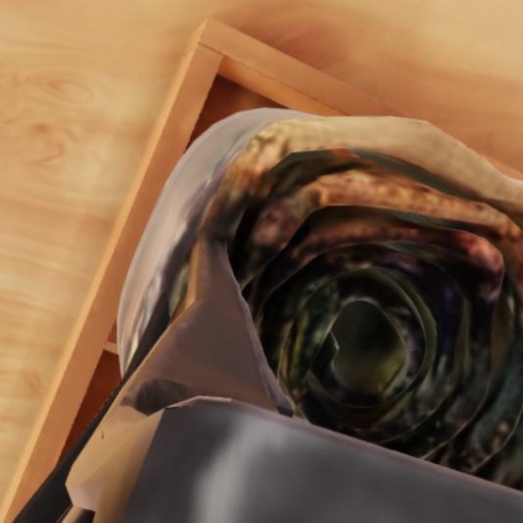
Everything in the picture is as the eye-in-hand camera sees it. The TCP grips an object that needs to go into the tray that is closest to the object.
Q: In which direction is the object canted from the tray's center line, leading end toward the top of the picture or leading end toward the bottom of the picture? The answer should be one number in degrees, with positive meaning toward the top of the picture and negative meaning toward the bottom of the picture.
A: 4
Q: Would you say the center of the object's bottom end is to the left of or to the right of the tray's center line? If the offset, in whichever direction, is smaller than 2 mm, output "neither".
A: Left
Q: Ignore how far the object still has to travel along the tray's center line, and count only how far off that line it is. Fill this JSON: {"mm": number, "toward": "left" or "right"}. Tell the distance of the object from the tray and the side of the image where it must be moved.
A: {"mm": 7.9, "toward": "right"}
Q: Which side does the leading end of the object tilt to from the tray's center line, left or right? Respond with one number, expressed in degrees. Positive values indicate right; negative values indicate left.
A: 0
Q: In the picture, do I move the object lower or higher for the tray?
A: Move it higher in the picture.
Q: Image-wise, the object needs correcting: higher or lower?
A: Higher
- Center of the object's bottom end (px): (299, 292)
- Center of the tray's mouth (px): (302, 258)
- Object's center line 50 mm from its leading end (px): (361, 358)
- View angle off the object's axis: 20°
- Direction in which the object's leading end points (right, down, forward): [-0.26, -0.27, 0.93]
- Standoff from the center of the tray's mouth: 30.0 mm
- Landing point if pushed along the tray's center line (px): (274, 271)
